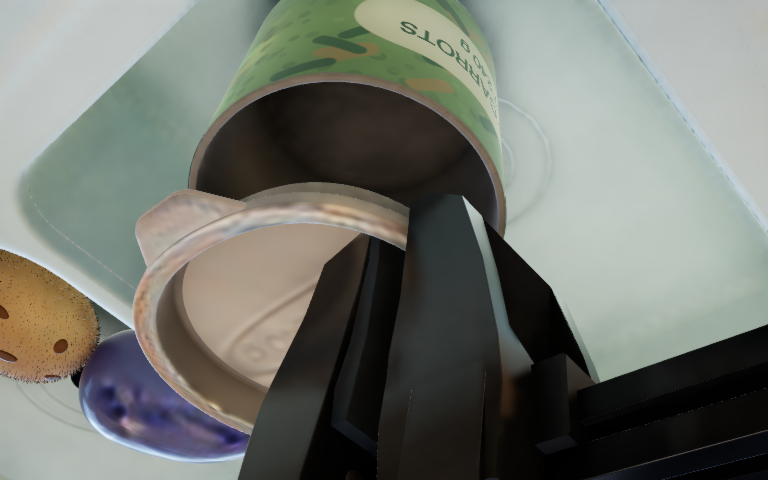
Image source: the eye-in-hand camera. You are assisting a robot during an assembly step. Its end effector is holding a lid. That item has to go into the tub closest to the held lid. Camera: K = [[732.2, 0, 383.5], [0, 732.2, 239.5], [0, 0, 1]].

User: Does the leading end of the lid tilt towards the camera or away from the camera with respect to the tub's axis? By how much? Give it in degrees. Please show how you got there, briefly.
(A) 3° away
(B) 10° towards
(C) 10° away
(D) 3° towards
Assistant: If it were straight, the lid would be seen about 45° from end-on
It's seen about 48° from end-on
Its tail end leans 48 - 45 = 3° away from the camera, so its leading end points towards the camera
Final answer: D

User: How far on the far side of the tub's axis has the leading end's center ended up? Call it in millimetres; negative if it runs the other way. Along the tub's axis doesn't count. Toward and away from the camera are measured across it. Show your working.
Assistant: Leading end at [325, 306], tub at [345, 220]
Gap along the axis ≈ 19.0 mm
Pushed straight in, it lands at [338, 241]
Its miss has a component of 22.1 px away from the camera
Scale that way ≈ 3.94 px/mm
Offset = 22.1 / 3.94 = 5.6 mm
Final answer: 5.6

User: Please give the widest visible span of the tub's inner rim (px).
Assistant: 302

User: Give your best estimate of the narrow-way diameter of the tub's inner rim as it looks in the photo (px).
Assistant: 238

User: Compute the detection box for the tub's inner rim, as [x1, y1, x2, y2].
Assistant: [198, 83, 496, 326]

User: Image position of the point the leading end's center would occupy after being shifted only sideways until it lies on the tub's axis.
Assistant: [332, 285]
